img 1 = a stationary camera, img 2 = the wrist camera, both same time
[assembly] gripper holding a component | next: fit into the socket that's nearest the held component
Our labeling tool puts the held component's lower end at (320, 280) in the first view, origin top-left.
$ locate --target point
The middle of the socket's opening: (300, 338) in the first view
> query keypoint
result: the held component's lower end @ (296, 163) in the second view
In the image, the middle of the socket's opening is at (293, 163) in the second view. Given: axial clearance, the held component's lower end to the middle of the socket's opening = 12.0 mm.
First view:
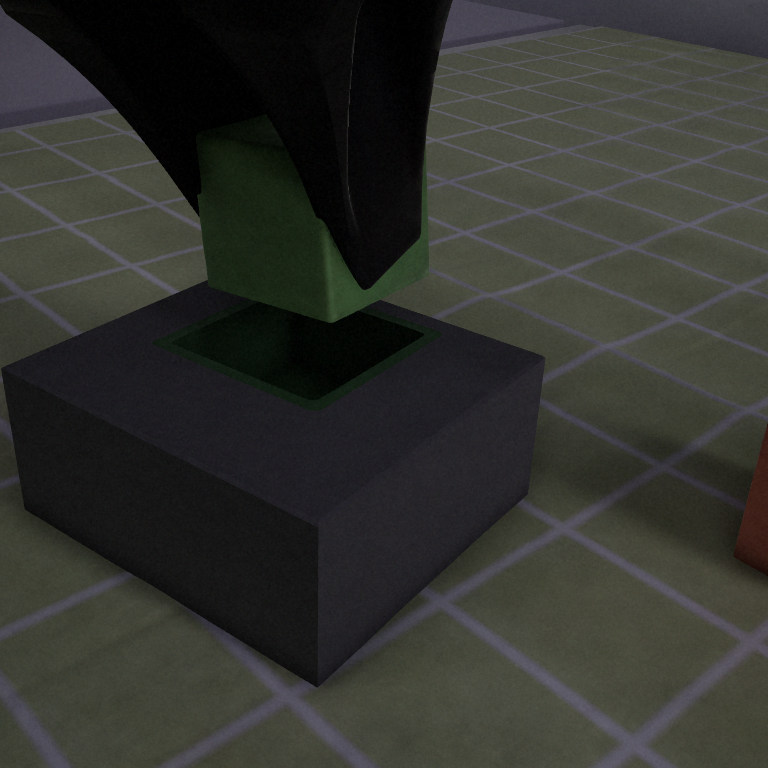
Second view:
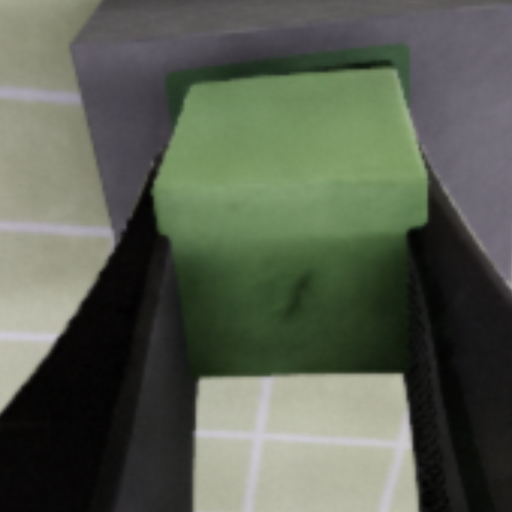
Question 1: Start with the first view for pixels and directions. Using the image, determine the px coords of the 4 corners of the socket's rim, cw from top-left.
(170, 342), (290, 286), (426, 334), (313, 403)
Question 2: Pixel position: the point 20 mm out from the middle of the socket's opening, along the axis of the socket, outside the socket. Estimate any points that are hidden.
(300, 254)
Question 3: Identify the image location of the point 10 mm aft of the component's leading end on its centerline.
(318, 236)
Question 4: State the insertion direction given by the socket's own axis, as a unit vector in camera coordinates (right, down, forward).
[-0.04, 0.87, 0.49]
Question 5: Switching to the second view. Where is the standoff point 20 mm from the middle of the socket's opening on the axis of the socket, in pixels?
(300, 218)
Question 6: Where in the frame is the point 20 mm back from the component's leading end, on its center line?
(296, 225)
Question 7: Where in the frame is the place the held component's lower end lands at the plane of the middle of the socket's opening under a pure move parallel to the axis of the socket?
(292, 134)
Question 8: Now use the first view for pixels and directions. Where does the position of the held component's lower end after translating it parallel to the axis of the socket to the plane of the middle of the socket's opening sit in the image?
(319, 328)
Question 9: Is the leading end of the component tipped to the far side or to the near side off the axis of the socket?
near side
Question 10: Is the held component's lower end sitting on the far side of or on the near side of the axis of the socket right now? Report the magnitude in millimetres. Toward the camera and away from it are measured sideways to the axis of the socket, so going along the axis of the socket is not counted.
4.7 mm to the far side
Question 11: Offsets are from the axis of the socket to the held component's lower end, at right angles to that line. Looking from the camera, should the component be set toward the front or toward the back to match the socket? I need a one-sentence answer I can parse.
It should be set toward the front.
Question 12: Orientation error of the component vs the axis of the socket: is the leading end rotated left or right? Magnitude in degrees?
3 degrees right
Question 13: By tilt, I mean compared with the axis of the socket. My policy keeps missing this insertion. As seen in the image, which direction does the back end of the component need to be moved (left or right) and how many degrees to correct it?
Right, 3 degrees
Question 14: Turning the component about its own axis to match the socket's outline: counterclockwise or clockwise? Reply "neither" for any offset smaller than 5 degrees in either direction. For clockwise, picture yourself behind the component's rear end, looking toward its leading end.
neither
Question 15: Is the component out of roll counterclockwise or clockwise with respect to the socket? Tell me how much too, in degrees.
1 degree clockwise
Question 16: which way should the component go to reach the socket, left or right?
left
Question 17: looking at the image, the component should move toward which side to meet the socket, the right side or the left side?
the left side
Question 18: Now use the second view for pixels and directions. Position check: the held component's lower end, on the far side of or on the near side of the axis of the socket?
near side
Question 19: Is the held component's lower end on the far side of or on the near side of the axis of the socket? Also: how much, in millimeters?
6.4 mm to the near side
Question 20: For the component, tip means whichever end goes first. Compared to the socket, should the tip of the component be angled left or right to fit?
Left.
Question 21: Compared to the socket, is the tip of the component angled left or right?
Right.
